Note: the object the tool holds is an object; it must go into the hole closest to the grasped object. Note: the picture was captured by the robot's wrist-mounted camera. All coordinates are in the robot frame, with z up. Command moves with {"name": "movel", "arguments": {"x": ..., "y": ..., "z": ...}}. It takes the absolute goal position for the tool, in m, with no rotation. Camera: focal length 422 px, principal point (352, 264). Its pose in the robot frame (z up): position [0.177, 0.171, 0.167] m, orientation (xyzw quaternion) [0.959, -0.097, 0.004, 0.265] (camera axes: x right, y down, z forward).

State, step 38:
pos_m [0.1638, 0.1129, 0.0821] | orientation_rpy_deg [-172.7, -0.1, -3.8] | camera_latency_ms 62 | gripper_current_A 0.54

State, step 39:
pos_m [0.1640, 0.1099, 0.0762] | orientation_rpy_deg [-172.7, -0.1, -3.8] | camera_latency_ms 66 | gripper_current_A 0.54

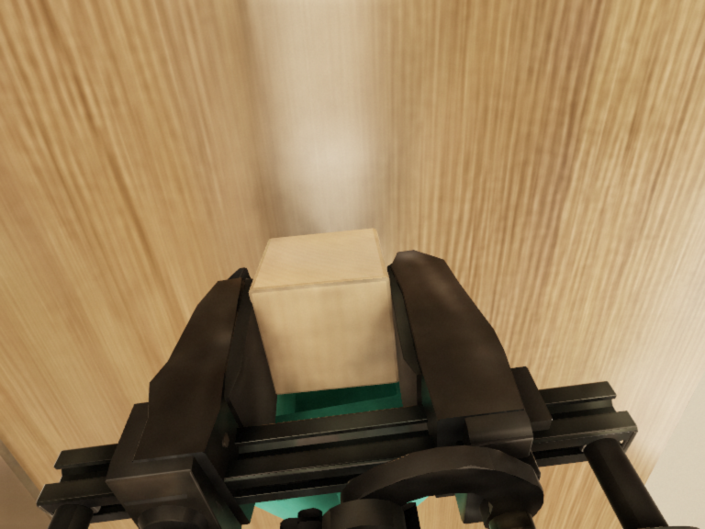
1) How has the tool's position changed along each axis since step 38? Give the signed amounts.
[0.0002, -0.0030, -0.0059]

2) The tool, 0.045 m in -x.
{"name": "movel", "arguments": {"x": 0.1190, "y": 0.1099, "z": 0.0762}}

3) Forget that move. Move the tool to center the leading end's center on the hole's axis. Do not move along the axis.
{"name": "movel", "arguments": {"x": 0.1620, "y": 0.1099, "z": 0.0749}}
